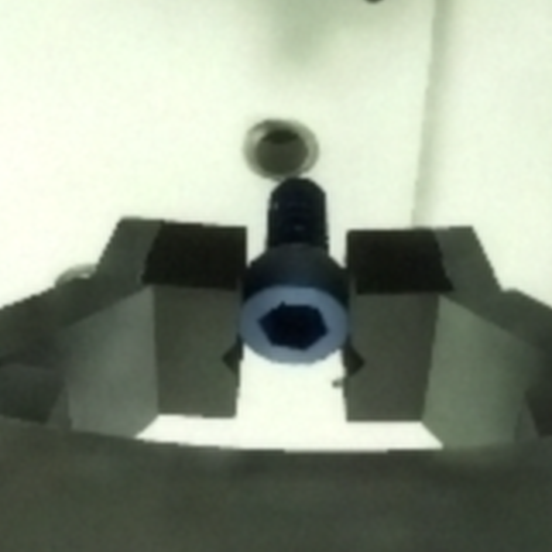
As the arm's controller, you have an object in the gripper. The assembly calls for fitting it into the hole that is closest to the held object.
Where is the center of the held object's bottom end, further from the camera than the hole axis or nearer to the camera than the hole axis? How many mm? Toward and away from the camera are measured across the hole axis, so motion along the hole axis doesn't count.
nearer, 4.2 mm
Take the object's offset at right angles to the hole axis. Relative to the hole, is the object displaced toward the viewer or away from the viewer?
Toward the viewer
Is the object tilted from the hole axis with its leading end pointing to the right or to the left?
right
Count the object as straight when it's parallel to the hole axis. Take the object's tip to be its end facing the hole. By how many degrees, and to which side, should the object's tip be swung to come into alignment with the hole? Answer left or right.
4 degrees, left
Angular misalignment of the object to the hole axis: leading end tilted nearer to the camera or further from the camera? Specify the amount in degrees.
further, 6°
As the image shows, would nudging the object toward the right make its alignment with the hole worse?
Yes
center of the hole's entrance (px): (281, 152)
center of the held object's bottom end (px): (297, 199)
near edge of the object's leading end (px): (296, 175)
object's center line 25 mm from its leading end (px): (292, 309)
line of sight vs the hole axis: 33°
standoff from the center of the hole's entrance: 19.1 mm
